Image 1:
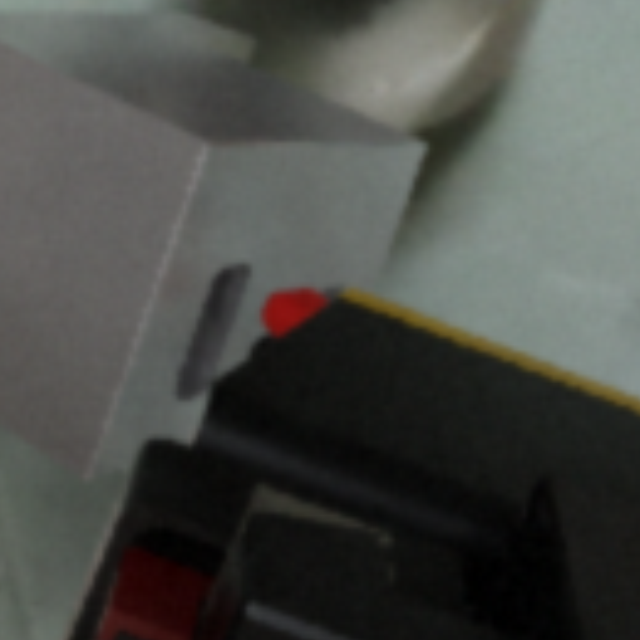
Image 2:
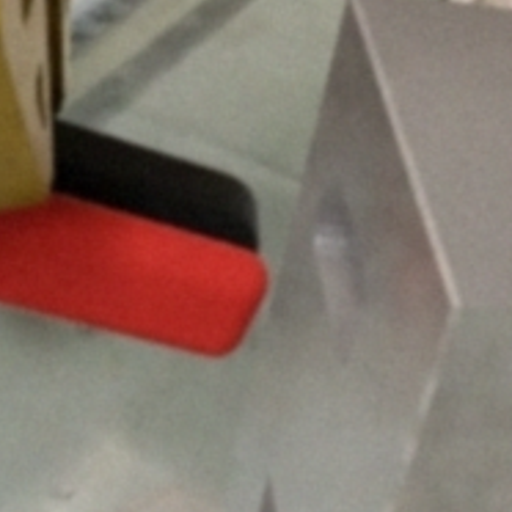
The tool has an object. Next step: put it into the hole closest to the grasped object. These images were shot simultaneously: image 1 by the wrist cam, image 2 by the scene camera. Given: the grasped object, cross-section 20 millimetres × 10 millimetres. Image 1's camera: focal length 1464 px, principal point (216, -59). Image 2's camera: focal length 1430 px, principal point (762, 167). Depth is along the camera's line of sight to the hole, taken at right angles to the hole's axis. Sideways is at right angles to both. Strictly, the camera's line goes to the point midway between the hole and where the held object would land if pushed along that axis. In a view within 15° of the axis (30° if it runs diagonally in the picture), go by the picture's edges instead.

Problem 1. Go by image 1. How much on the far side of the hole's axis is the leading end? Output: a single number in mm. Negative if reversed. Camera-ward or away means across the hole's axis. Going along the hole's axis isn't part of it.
-1.7

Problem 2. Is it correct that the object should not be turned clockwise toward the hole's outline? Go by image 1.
No

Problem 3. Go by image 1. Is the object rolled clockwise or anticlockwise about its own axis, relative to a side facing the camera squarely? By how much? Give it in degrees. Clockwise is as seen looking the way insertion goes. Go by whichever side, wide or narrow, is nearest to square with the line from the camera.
32° anticlockwise

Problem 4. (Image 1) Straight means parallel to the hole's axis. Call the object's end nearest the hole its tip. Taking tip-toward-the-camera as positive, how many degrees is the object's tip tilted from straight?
-10 degrees

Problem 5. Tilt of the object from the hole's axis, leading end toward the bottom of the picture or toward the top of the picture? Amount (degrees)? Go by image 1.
11° up

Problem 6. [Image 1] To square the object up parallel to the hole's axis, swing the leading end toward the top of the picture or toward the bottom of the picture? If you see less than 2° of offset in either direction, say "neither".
Down
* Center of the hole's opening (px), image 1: (212, 333)
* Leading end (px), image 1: (264, 342)
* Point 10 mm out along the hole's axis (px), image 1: (270, 365)
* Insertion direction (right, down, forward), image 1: [-0.80, -0.31, 0.51]
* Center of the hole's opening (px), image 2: (337, 261)
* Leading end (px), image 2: (253, 270)
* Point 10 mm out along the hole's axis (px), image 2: (228, 257)
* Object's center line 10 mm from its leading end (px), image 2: (141, 238)
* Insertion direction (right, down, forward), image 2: [0.86, 0.07, 0.51]
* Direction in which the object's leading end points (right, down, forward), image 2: [0.80, 0.32, 0.50]
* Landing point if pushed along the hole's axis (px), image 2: (344, 273)
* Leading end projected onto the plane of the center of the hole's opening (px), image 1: (215, 315)
